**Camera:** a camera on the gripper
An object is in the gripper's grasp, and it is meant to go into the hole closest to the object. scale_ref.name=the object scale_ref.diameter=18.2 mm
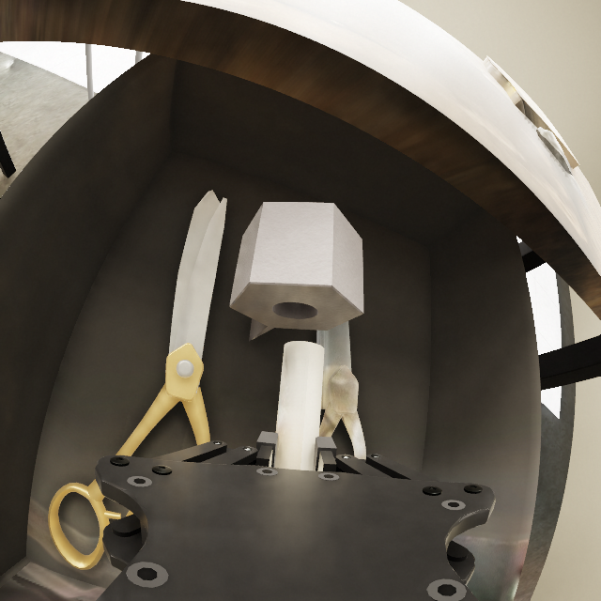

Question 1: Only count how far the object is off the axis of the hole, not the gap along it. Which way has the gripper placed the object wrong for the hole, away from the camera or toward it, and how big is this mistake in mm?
Away from the camera, 4 mm.

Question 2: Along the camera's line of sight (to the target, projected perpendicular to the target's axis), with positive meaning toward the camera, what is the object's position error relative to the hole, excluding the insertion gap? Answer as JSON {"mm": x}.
{"mm": -4}

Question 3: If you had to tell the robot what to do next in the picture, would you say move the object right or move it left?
I'd say move it left.

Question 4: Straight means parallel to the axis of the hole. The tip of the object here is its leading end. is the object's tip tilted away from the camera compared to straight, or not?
yes
